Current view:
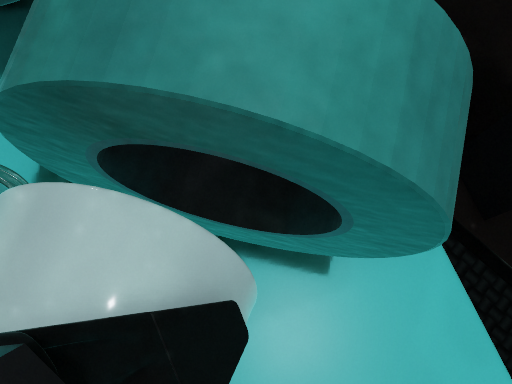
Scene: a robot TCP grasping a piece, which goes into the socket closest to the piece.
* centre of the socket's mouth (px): x=219, y=196
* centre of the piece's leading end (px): x=125, y=264
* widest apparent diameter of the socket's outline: 252 px
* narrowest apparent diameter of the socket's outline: 63 px
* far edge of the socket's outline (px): x=206, y=218
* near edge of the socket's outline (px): x=239, y=162
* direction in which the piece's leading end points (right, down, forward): [0.20, -0.80, 0.57]
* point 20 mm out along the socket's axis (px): x=203, y=253
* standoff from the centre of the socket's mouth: 3.09 cm
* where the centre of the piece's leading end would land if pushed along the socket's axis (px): x=154, y=170
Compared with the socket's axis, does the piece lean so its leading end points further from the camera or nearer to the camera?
further
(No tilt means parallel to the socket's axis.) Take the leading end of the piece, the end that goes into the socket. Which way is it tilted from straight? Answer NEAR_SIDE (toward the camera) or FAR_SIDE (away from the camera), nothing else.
FAR_SIDE
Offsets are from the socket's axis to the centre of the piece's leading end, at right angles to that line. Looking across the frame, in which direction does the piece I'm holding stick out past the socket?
To the left.
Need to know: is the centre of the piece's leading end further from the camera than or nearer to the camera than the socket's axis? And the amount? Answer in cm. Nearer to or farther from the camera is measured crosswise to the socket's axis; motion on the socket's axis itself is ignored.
nearer, 0.91 cm
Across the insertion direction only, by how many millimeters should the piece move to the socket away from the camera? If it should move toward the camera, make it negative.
+9.1 mm
